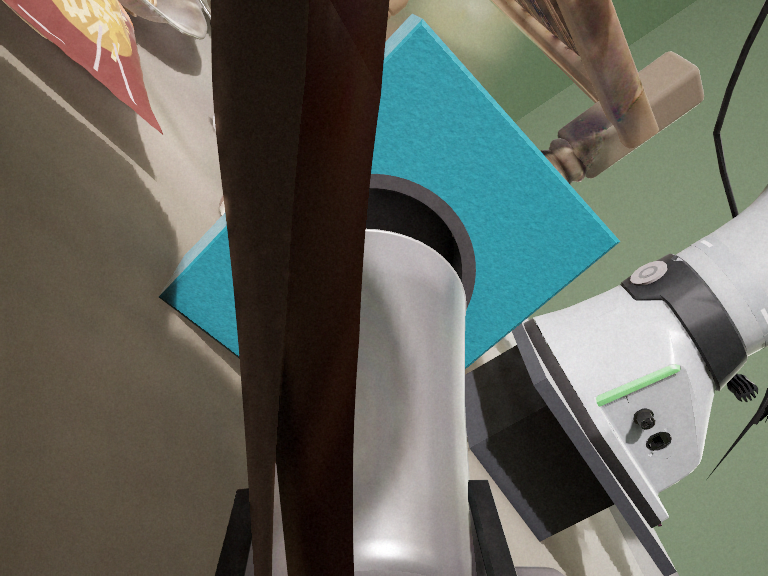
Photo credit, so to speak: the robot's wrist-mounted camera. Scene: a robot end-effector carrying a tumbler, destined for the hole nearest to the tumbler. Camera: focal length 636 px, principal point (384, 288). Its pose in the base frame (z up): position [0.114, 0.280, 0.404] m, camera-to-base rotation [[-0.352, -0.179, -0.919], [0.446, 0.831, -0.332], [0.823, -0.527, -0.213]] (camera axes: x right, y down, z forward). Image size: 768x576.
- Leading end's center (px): (361, 314)
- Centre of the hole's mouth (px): (370, 277)
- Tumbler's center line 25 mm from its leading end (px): (362, 364)
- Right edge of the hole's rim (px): (462, 273)
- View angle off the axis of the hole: 25°
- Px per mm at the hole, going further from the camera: 2.1
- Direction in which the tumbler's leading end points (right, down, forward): [-0.05, -0.65, 0.76]
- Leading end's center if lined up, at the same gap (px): (372, 321)
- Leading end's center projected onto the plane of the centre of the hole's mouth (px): (360, 270)

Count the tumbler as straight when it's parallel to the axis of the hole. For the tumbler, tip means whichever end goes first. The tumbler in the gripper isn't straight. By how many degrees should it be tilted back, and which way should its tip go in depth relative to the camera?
15°, tip away from the camera

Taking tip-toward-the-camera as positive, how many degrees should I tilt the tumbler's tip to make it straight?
-15 degrees

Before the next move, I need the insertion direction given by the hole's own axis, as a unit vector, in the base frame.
[-0.74, -0.68, 0.00]

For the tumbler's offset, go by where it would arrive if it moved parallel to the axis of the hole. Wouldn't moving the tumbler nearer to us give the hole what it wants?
No

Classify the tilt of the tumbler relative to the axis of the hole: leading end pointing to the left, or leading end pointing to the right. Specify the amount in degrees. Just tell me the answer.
0°

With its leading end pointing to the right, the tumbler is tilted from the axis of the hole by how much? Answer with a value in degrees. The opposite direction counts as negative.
0

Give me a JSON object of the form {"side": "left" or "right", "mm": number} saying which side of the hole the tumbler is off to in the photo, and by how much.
{"side": "left", "mm": 4.1}

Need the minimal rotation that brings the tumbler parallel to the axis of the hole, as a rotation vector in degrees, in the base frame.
[6, -6, -13]

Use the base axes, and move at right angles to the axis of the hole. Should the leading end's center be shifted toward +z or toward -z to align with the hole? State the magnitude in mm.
1.6 mm +z
